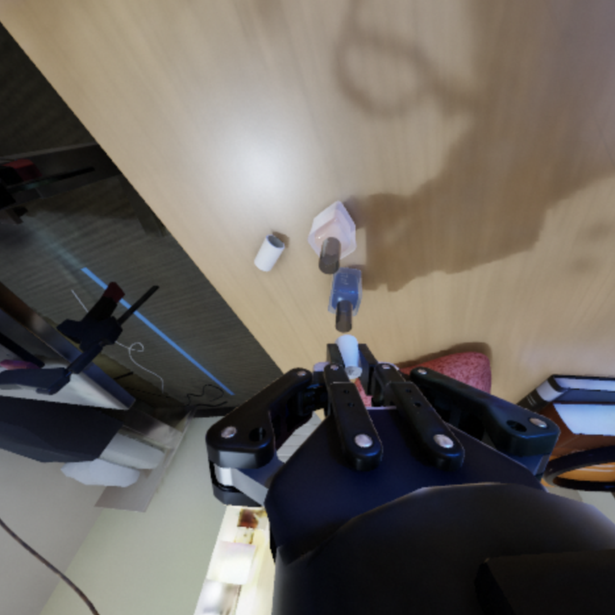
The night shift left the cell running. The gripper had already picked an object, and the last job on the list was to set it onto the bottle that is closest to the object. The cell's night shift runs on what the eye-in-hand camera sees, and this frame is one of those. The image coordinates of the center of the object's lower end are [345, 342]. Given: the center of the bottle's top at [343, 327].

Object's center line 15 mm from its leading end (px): [348, 358]
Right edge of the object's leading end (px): [357, 341]
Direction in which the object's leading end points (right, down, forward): [-0.04, -0.70, 0.71]
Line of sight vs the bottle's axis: 46°
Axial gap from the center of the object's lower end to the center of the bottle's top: 8.4 mm
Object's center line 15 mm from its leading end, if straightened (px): [345, 358]
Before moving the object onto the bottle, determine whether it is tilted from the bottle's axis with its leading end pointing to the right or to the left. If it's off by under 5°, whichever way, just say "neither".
Left
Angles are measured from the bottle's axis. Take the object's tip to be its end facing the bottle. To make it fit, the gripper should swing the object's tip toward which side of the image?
Right
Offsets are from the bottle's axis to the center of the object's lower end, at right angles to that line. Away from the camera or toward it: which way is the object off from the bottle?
away
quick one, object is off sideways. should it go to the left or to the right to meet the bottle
to the left
